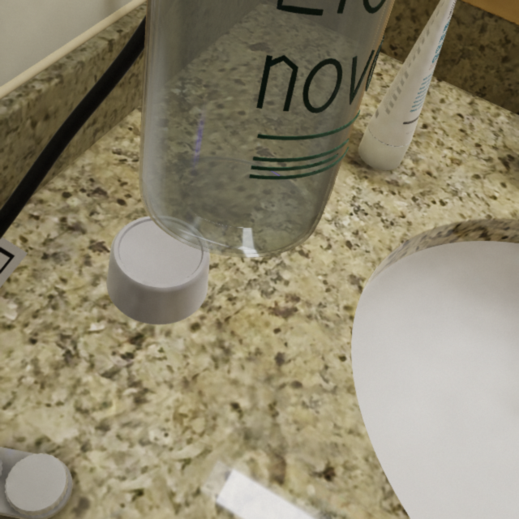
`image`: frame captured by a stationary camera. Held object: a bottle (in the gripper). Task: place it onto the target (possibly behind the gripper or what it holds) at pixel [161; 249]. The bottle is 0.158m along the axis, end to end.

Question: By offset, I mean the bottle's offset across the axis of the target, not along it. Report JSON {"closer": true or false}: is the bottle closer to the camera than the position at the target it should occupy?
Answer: {"closer": true}
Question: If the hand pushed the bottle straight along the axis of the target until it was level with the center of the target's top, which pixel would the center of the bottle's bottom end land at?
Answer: [217, 263]
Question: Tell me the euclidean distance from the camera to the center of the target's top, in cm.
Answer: 21.4 cm
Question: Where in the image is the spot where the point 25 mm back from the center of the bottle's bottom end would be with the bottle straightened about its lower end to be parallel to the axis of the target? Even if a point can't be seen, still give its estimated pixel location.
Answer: [244, 139]
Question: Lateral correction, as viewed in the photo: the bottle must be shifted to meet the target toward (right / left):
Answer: Left
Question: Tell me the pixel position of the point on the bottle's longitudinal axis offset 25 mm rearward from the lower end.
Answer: [243, 129]
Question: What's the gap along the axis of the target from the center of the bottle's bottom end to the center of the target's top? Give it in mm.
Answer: 31.5 mm
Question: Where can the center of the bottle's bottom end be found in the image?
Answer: [230, 201]
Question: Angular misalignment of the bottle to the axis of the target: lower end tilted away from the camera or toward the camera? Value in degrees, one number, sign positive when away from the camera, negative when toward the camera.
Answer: -11
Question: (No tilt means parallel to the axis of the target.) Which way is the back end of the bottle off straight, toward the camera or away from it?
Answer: Away from the camera, by 11°.
